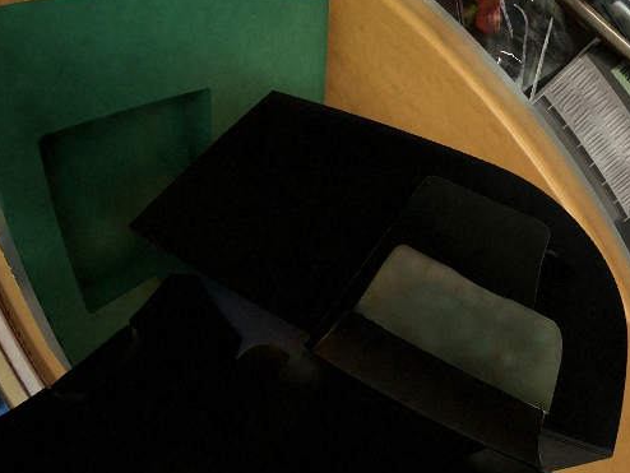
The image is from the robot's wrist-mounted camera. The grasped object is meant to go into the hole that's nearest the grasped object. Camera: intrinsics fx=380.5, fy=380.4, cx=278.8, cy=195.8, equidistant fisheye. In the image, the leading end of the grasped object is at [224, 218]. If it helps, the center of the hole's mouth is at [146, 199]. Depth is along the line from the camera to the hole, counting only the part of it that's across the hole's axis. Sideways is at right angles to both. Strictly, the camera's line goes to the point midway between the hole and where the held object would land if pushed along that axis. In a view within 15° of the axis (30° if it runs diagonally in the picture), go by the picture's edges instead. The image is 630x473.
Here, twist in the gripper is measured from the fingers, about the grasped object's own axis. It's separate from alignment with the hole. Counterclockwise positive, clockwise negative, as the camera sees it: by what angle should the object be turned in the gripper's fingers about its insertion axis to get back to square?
-7°
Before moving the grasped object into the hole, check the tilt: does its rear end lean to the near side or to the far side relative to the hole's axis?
far side
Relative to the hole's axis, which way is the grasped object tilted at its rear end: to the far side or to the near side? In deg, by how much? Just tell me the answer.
far side, 10°
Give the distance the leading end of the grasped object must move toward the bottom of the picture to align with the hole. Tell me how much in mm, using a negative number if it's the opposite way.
4
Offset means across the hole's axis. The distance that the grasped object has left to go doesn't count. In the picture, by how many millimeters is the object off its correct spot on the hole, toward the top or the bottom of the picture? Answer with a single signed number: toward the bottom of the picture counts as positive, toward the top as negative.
-4 mm
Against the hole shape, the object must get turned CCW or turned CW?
CW
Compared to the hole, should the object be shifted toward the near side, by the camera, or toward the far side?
Toward the near side, 9 mm.
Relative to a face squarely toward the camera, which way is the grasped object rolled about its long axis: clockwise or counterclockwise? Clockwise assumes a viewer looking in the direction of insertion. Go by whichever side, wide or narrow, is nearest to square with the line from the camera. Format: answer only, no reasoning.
clockwise
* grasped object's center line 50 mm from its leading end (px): [435, 310]
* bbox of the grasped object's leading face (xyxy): [124, 87, 278, 333]
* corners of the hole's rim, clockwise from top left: [35, 137], [210, 87], [219, 236], [89, 315]
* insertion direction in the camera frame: [-0.79, -0.30, 0.53]
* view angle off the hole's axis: 40°
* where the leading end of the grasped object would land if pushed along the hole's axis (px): [178, 196]
